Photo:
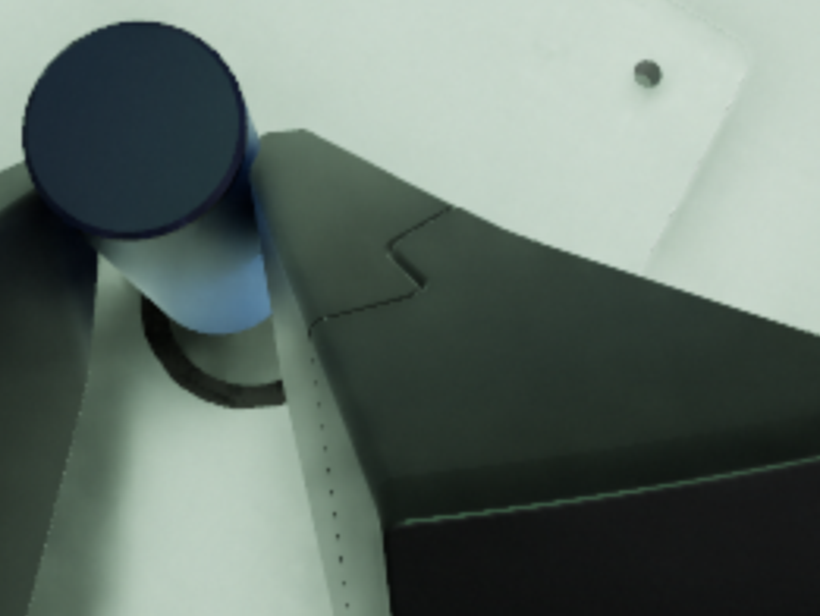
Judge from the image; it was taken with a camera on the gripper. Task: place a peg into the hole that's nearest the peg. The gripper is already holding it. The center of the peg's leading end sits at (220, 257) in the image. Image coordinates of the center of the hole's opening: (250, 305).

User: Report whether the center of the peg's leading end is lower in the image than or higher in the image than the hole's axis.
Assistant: higher
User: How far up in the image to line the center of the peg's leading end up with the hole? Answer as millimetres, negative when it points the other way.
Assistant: -4.0
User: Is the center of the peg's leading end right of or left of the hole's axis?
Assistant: left
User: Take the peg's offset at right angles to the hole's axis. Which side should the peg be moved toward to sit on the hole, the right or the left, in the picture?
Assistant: right
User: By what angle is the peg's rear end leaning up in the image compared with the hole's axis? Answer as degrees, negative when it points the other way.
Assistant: -4
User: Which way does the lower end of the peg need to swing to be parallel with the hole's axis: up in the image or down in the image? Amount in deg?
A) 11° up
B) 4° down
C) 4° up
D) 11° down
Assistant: B
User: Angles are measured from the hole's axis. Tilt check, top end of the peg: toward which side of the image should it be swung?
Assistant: Right
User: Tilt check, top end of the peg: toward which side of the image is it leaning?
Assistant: Left
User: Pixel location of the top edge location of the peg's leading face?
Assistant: (219, 182)
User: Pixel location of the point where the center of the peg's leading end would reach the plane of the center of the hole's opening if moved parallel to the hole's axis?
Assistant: (221, 268)
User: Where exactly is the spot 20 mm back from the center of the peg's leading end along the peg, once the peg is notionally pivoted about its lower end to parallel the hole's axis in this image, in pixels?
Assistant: (216, 199)
